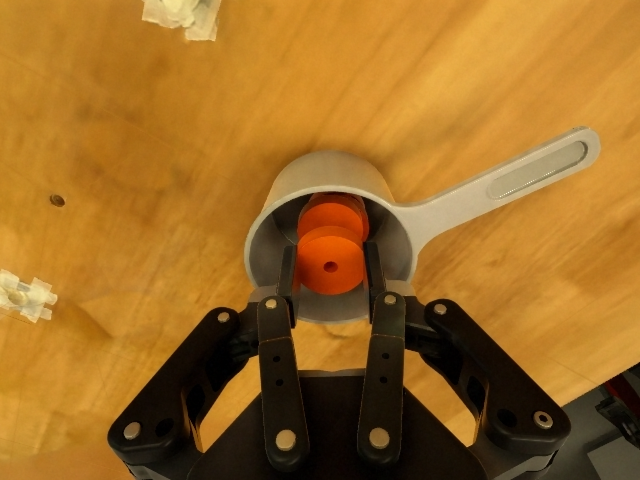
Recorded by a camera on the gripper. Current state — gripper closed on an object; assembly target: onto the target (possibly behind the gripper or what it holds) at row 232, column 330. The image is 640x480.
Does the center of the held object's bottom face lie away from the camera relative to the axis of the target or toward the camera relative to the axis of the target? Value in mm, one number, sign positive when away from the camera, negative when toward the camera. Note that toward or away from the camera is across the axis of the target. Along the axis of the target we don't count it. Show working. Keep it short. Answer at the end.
Leading end at (330, 255), target at (330, 232)
Gap along the axis ≈ 19.1 mm
Pushed straight on, it lands at (330, 234)
Its miss has a component of 2.8 px away from the camera
Scale that way ≈ 1.51 px/mm
Offset = 2.8 / 1.51 = 1.9 mm
Answer: 1.9
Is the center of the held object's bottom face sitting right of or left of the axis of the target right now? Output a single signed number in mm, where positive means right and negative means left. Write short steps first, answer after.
Leading end at (330, 255), target at (330, 232)
Gap along the axis ≈ 19.1 mm
Pushed straight on, it lands at (330, 234)
Its miss has a component of 0.4 px left
Scale that way ≈ 1.8 px/mm
Offset = 0.4 / 1.8 = 0.2 mm
Answer: -0.2
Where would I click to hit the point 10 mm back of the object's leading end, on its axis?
(330, 267)
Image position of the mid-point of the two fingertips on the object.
(330, 258)
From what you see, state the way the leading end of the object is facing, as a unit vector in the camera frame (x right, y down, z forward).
[0.01, -0.56, 0.83]
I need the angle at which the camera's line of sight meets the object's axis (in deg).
36°
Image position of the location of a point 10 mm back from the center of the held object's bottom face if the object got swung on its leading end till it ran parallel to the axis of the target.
(330, 267)
